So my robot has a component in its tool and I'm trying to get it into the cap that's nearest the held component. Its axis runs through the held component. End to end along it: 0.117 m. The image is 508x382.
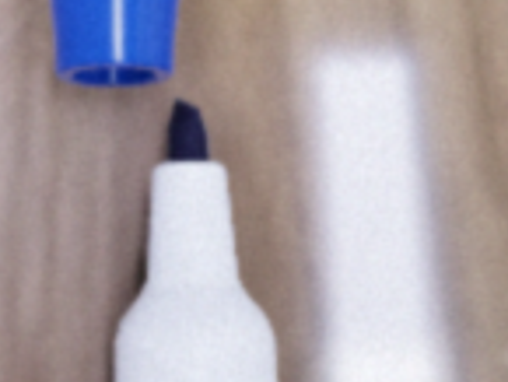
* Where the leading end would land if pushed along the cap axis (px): (181, 71)
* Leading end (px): (182, 95)

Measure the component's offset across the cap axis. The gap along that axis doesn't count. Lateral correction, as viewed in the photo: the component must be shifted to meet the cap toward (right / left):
Left

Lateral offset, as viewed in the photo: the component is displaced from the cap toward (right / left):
Right
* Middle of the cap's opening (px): (114, 76)
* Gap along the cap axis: 3 mm

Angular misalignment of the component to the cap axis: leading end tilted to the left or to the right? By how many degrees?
0 deg

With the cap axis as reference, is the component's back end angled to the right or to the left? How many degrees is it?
0 deg
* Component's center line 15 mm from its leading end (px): (186, 223)
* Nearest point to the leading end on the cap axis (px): (114, 100)
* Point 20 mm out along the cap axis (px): (113, 244)
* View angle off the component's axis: 79 deg
